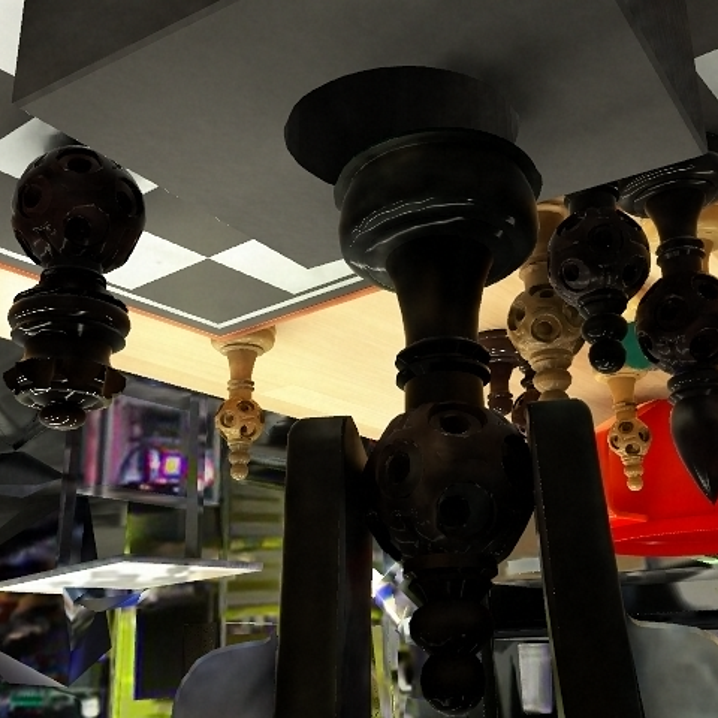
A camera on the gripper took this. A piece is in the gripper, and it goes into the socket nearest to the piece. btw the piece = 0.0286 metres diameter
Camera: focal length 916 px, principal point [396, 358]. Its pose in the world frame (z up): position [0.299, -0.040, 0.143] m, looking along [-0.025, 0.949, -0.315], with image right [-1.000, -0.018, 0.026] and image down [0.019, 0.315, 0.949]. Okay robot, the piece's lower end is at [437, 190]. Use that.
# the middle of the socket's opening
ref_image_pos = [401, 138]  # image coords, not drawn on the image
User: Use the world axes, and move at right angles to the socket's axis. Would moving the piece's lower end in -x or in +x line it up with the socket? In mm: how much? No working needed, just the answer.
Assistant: +x, 4.5 mm
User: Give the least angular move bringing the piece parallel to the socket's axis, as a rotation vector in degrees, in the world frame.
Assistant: [-5, 0, 0]
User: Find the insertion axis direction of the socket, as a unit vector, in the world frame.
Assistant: [0.00, 0.00, -1.00]
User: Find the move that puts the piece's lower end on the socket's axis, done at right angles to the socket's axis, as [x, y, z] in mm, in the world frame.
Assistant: [4.5, 5.3, 0.0]
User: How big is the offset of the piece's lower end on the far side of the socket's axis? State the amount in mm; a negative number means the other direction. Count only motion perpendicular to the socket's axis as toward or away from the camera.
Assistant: -5.0
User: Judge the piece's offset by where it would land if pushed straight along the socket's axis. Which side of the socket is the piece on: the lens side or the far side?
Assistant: the lens side
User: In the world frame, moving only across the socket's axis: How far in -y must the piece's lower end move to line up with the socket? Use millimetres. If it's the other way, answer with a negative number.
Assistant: -5.3
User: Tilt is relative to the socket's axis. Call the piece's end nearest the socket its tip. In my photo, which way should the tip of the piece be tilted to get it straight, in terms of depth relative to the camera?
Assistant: Toward the camera
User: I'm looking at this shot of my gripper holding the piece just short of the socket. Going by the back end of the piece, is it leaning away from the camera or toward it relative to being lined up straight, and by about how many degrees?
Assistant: Toward the camera, 5.3°
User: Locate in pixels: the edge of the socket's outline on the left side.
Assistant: [284, 144]
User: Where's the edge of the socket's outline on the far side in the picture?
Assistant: [405, 195]
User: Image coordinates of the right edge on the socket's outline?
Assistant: [520, 133]
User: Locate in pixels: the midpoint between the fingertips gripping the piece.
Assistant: [443, 431]
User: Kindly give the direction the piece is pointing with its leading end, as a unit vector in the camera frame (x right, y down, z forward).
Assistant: [-0.02, -0.92, 0.40]
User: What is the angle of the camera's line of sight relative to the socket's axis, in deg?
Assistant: 58.1°
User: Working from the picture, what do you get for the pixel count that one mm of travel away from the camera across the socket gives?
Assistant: 3.6
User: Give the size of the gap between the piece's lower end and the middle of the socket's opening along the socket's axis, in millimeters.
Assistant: 11.6 mm
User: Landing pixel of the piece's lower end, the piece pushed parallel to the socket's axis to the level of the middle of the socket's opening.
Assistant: [433, 118]
